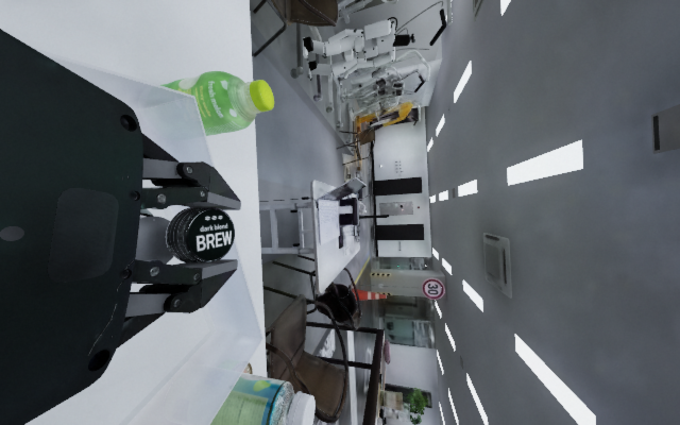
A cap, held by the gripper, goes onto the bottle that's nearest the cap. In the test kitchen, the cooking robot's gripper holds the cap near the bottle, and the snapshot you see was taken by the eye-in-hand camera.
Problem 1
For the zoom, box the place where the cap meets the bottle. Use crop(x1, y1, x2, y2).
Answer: crop(60, 180, 240, 360)
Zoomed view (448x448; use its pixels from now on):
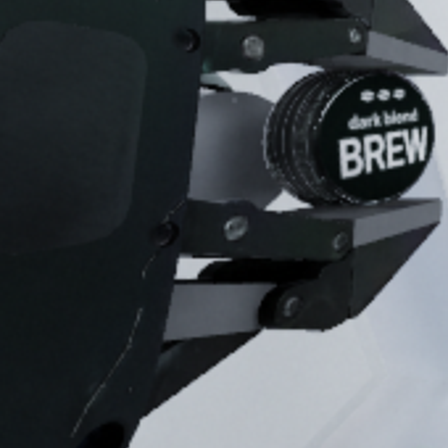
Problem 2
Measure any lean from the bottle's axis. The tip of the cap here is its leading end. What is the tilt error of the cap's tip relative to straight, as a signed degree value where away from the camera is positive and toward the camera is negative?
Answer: +3°
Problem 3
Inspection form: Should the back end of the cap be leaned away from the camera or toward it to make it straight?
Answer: The back end should be leaned 3° away from the camera.
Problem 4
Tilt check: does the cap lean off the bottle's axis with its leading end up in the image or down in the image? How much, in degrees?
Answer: up, 1 degree
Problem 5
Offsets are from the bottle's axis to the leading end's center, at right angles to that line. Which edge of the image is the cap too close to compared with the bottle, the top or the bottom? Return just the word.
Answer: top
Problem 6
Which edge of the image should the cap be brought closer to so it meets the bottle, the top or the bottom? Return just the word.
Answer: bottom
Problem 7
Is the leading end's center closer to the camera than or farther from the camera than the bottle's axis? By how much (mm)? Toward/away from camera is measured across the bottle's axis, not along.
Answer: farther, 16 mm
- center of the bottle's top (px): [233, 155]
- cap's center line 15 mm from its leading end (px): [375, 136]
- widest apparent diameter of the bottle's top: 153 px
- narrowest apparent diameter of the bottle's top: 129 px
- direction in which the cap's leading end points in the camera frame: [-0.95, 0.04, 0.31]
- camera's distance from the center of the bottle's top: 17.8 cm
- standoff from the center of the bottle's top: 15 mm
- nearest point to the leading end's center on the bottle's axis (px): [275, 155]
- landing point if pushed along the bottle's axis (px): [296, 137]
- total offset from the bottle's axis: 16 mm
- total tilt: 3 degrees
